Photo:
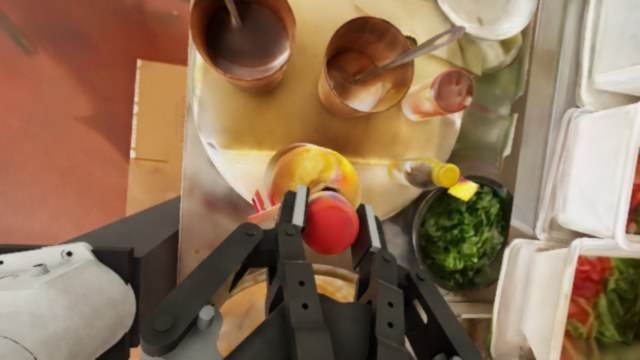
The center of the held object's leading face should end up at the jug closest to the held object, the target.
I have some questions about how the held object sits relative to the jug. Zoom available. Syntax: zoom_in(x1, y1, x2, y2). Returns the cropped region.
zoom_in(270, 170, 370, 270)
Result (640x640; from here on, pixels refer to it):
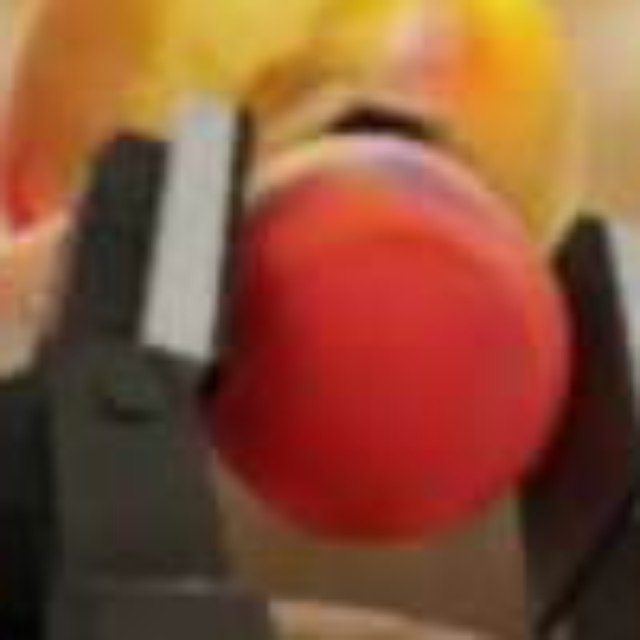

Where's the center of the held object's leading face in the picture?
(353, 298)

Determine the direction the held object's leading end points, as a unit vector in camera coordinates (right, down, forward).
[-0.13, -0.20, 0.97]

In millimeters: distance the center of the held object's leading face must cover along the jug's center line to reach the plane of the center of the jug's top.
Can't tell exactly when looking along the axis: probably 28 to 51 mm. A look from the side would settle it.

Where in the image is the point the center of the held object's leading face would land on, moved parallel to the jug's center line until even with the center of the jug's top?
(300, 238)

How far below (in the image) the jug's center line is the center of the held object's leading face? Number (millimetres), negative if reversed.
3

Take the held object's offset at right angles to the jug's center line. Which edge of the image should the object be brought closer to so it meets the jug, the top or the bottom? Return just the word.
top

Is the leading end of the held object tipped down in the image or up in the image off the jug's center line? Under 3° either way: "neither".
Up
